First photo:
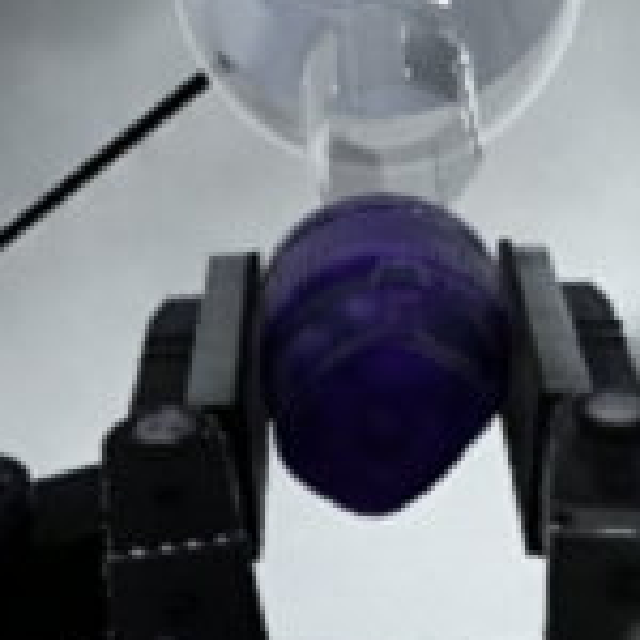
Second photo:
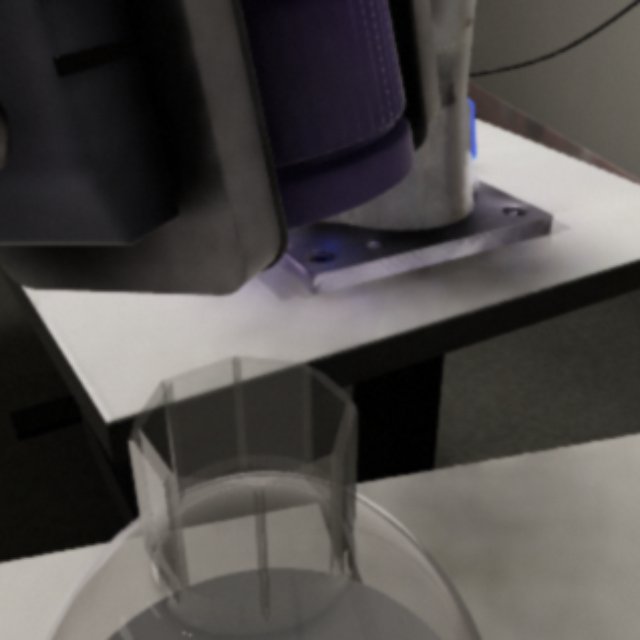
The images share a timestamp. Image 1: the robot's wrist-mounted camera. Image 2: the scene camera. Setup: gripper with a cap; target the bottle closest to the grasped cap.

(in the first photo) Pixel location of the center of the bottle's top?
(391, 154)
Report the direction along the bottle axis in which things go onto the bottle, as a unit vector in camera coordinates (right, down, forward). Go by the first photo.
[-0.05, -0.64, 0.77]
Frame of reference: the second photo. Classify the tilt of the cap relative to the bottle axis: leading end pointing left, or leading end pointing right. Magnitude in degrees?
right, 9.7 degrees
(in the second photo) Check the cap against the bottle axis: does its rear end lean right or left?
left
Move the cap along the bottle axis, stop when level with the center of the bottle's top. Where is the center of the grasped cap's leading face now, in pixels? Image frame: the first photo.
(373, 172)
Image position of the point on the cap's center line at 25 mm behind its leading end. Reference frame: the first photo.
(387, 413)
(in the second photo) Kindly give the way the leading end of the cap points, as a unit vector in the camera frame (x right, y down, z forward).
[0.16, 0.90, 0.41]
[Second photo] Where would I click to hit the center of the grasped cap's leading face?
(245, 188)
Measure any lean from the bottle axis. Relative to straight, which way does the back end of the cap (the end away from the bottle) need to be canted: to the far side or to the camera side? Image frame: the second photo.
Camera side
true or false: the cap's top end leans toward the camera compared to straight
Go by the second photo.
false
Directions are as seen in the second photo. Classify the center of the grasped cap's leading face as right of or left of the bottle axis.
right
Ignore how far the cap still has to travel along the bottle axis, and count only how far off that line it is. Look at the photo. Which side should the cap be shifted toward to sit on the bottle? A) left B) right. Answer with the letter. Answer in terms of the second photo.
A
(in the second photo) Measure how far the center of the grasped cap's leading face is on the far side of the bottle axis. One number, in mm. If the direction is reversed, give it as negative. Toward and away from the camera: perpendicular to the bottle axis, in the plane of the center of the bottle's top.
-4.0
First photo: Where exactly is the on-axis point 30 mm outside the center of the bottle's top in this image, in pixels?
(401, 286)
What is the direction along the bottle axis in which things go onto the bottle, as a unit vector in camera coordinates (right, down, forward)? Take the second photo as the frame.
[-0.03, 0.88, 0.48]
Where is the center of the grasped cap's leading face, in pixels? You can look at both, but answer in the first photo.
(381, 305)
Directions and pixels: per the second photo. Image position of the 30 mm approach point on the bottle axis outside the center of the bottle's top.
(231, 173)
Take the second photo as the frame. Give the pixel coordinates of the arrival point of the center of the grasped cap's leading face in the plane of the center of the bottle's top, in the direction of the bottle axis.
(257, 437)
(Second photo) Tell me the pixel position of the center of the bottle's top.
(244, 417)
